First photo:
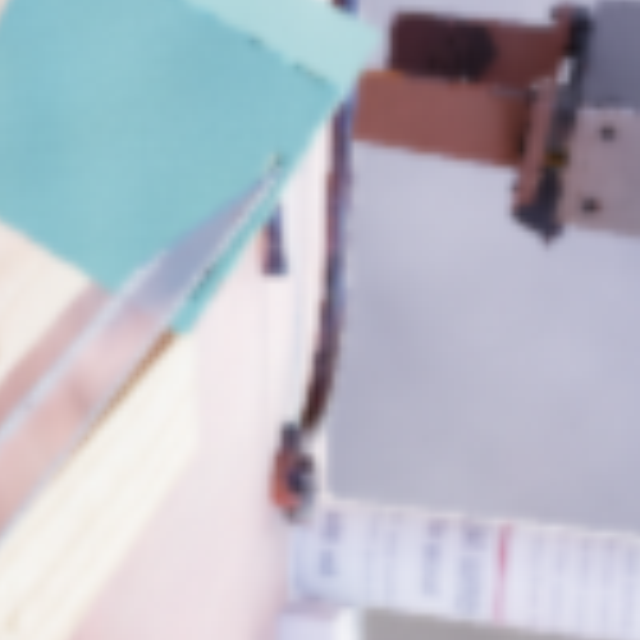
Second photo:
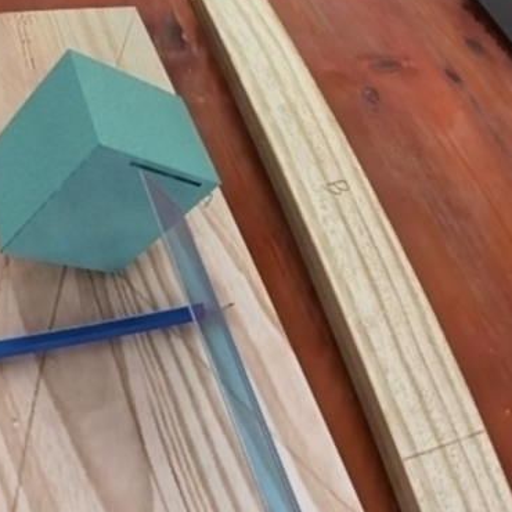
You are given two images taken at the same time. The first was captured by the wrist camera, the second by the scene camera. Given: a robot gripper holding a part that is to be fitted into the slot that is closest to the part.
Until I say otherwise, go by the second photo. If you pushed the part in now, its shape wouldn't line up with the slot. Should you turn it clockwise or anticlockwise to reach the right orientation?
Turn it anticlockwise.

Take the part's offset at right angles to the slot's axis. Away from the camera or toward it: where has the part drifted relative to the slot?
Away from it

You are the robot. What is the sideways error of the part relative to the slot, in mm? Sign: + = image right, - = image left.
-3.9 mm
